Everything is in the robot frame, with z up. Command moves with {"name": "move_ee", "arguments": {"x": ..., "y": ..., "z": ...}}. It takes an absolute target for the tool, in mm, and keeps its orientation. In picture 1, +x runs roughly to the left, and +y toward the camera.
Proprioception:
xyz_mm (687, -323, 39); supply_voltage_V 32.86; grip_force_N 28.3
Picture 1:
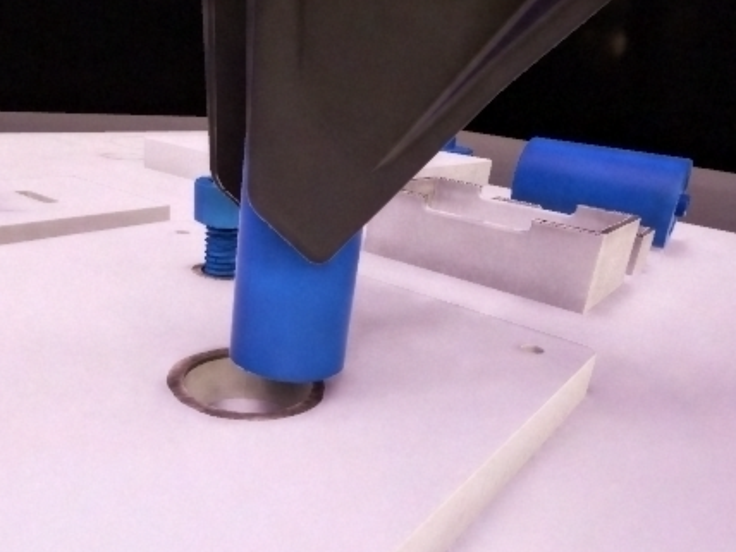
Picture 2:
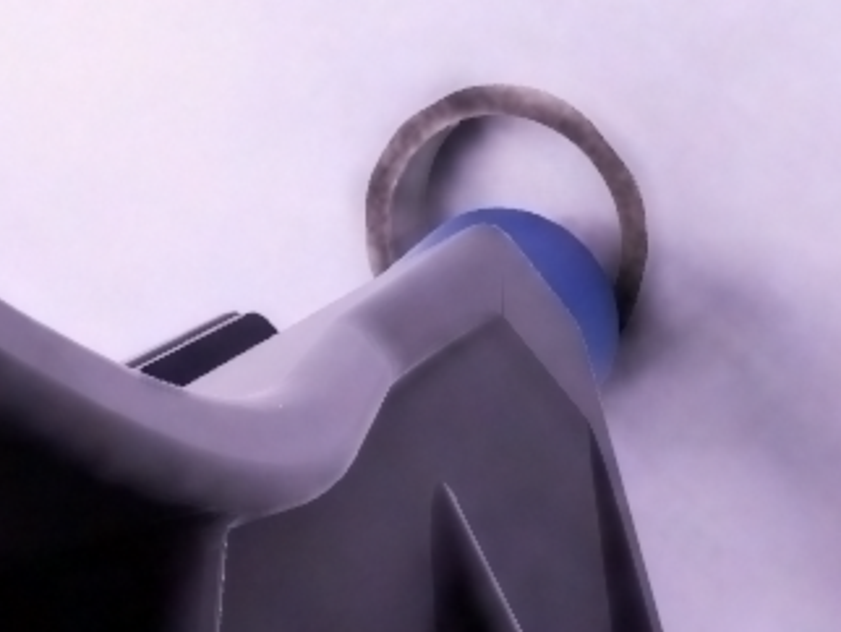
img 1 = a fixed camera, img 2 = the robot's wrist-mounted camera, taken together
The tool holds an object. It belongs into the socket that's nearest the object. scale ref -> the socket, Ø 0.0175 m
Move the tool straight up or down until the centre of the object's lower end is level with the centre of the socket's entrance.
{"name": "move_ee", "arguments": {"x": 687, "y": -323, "z": 36}}
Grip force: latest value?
28.3 N
